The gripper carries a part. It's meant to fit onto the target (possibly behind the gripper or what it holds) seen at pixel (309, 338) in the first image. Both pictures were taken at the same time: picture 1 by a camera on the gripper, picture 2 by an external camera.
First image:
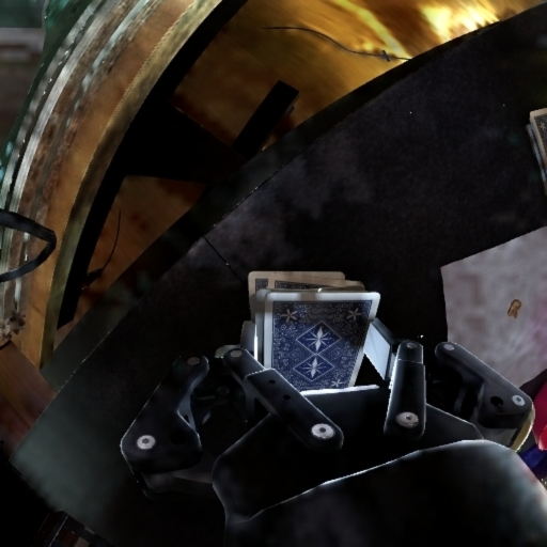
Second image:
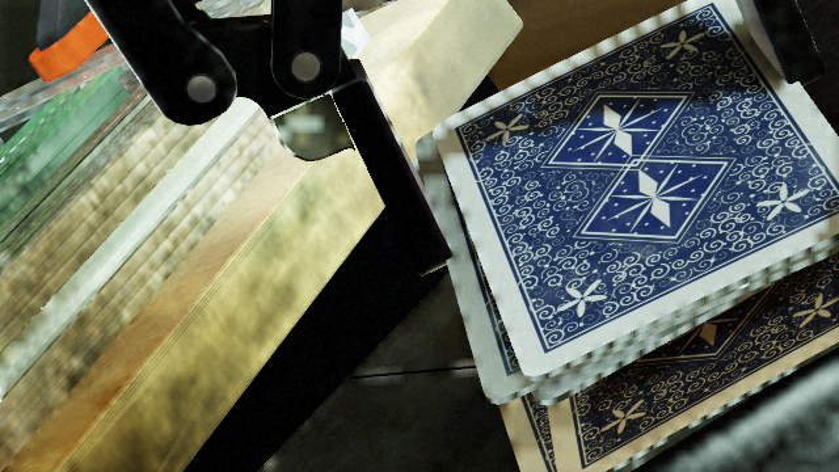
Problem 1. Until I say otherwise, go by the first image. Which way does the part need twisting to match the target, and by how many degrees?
Clockwise, 5°

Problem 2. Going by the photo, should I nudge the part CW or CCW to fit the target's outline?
Nudge it 5° CW.

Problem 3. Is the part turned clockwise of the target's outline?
No.

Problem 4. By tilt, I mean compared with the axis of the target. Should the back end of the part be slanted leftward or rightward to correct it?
It should be slanted leftward.

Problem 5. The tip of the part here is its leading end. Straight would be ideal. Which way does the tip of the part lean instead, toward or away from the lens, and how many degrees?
Toward the lens, 14°

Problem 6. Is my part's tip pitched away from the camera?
No.

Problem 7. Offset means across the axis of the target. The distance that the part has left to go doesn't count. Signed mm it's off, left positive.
1.0 mm

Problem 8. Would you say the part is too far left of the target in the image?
Yes

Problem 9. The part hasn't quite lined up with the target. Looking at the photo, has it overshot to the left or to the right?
It has overshot to the left.

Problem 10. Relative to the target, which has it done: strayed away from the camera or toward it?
toward

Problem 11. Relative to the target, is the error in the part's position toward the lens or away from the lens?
Toward the lens

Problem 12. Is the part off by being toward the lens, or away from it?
Toward the lens, 4.4 mm.
